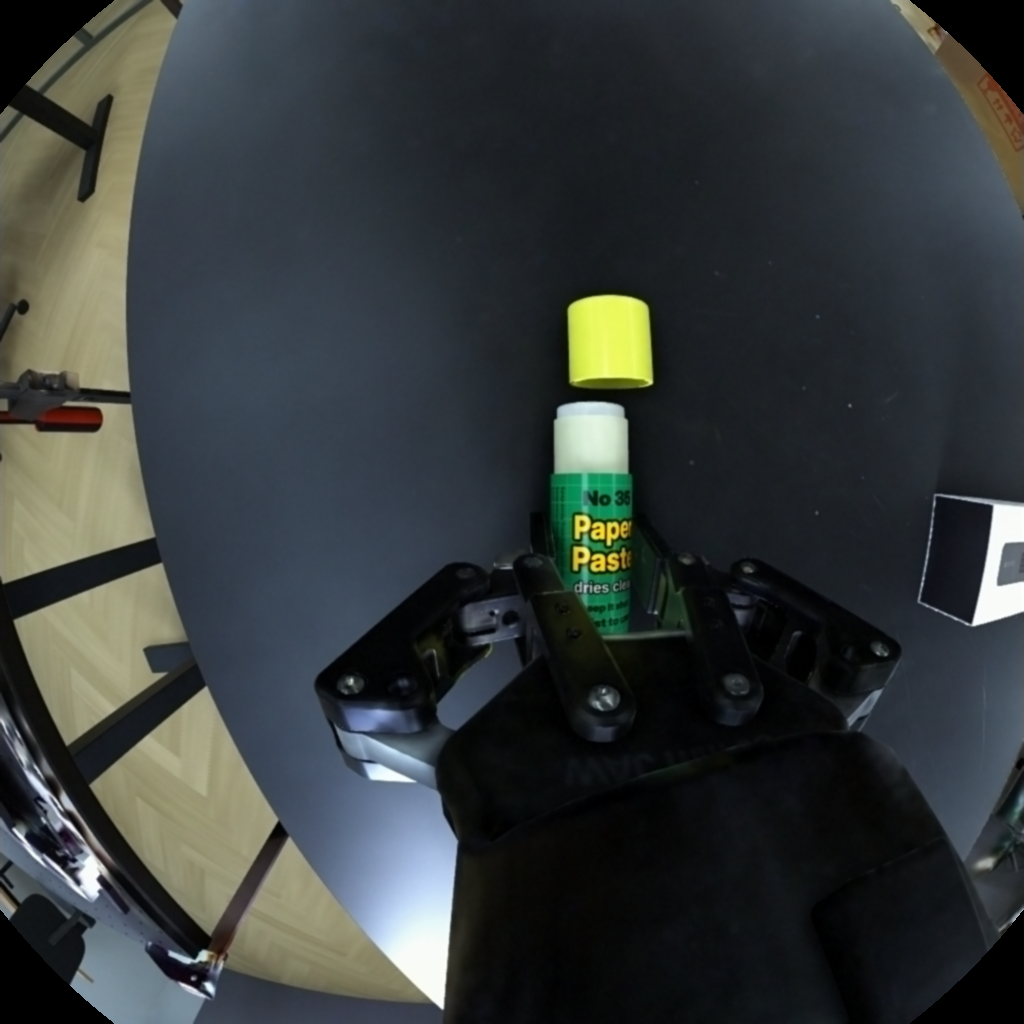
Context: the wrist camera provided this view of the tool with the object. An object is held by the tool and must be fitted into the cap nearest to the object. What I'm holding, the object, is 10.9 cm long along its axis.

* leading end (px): [590, 407]
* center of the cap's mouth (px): [611, 383]
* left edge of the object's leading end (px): [557, 408]
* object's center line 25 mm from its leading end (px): [591, 475]
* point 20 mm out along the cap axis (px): [612, 438]
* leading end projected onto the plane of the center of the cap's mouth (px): [590, 384]
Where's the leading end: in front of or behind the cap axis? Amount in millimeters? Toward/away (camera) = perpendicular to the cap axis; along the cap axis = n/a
Hard to tell from this view: somewhere between 0.0 mm and 11.0 mm behind. I'd look again from closer, or from another side.
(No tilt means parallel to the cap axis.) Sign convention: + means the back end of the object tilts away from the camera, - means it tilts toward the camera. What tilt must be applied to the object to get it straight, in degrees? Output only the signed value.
+5.4
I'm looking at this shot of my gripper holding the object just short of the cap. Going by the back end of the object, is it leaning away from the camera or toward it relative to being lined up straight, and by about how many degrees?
Toward the camera, 5.4°
